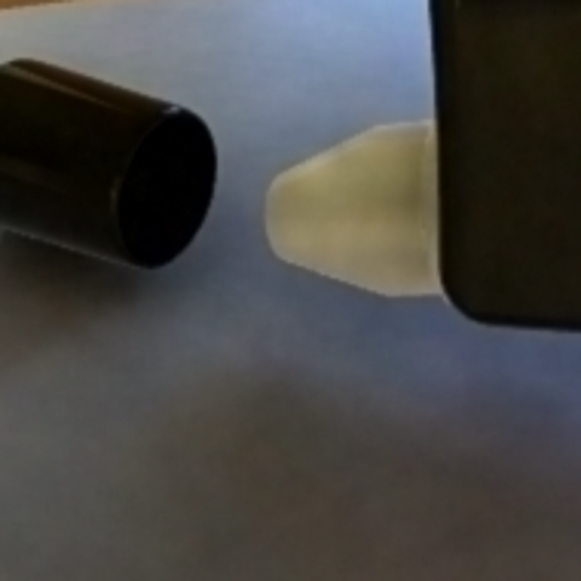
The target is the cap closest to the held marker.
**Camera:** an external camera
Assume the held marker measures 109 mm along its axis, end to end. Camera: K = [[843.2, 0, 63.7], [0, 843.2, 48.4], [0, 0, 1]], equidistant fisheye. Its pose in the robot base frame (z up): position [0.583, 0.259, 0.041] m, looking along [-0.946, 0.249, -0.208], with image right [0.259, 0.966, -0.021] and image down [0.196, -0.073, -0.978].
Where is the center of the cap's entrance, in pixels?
[169, 190]
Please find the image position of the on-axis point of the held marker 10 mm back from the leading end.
[387, 210]
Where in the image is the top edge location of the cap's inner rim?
[191, 118]
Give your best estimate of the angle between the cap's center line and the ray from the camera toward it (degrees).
55.0 degrees
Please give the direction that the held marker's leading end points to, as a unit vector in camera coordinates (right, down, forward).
[-0.70, 0.16, 0.69]
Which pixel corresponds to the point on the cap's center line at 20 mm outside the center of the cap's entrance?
[352, 245]
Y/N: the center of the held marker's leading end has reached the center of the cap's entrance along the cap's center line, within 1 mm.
No
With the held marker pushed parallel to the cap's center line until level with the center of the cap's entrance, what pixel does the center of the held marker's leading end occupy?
[181, 185]
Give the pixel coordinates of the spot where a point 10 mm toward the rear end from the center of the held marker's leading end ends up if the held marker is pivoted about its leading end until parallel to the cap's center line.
[386, 244]
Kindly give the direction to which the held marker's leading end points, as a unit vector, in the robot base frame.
[-0.81, -0.52, -0.28]
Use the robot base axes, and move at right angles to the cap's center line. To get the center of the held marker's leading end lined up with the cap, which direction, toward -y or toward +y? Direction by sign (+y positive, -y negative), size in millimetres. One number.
-2
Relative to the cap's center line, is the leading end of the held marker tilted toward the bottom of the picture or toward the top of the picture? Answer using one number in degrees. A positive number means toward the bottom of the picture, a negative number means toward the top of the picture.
+16.2
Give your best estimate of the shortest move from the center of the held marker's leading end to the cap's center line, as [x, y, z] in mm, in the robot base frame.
[0.9, -1.6, 0.0]
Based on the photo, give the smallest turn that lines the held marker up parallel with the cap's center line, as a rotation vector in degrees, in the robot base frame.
[-8, 14, -3]
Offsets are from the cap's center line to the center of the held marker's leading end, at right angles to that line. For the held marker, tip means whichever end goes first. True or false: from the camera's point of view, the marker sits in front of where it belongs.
False
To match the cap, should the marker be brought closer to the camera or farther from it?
Closer
